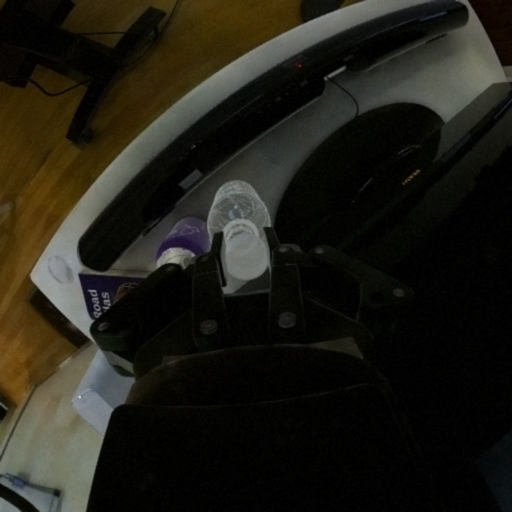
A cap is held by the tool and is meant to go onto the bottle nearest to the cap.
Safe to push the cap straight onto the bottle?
No. Tilt the cap's rear end 2° right and 4° toward the camera, pivoting on its leading end. Shift the cap 0.0026 m left and 0.0034 m away from the camera. Then guide it straight on.
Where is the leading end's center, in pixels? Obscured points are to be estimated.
(246, 252)
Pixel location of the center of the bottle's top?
(241, 242)
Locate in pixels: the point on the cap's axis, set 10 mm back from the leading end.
(246, 259)
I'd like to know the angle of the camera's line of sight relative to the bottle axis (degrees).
20°
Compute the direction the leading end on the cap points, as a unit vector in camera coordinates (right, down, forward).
[-0.06, -0.46, 0.89]
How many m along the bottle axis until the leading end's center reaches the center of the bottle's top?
0.0304 m
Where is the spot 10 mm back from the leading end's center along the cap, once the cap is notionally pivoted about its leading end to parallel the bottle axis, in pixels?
(247, 258)
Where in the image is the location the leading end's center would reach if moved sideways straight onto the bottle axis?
(243, 257)
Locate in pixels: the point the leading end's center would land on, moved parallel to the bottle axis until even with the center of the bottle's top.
(243, 238)
